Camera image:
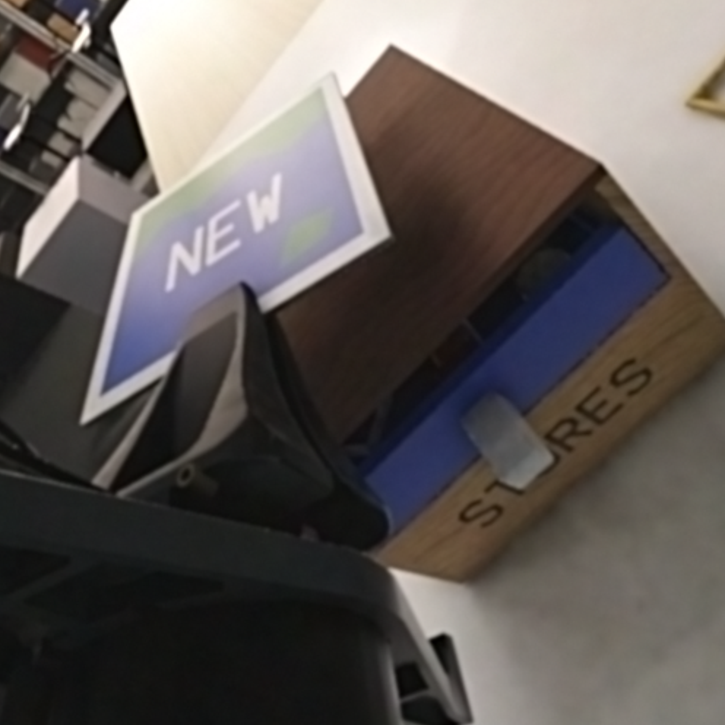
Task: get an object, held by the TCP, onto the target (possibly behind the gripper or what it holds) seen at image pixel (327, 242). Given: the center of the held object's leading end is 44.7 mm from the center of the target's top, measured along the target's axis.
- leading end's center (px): (229, 226)
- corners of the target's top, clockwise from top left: (391, 40), (605, 162), (235, 535), (185, 283)
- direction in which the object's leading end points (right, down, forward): [0.57, 0.62, 0.55]
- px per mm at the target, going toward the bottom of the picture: 2.4
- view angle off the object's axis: 64°
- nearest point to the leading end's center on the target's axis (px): (246, 188)
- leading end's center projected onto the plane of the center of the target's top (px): (314, 277)

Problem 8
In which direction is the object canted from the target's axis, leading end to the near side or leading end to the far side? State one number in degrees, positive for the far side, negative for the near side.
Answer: 1

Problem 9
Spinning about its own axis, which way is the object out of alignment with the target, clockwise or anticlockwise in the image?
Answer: It's out clockwise.

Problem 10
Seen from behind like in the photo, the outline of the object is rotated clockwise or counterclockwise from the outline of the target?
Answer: clockwise

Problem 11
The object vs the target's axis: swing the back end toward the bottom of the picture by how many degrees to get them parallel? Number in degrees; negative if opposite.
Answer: 11

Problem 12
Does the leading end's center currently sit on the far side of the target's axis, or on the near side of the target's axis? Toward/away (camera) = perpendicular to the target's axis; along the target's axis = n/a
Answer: near side

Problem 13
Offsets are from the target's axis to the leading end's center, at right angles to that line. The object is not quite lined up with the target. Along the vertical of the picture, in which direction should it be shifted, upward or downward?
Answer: Upward
